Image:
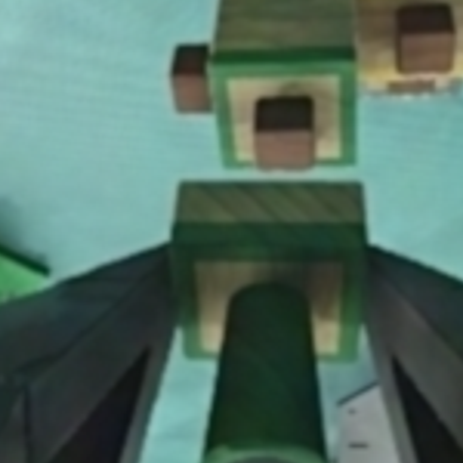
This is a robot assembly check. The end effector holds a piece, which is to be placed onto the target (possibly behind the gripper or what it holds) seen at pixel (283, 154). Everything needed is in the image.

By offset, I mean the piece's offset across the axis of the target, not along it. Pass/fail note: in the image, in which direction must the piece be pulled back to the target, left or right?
Right
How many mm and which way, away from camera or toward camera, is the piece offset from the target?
10.5 mm toward the camera.
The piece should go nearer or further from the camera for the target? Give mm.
Further, 10.5 mm.
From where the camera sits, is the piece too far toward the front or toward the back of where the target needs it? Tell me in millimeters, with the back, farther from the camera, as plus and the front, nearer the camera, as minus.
-10.5 mm
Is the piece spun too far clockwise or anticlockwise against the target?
clockwise
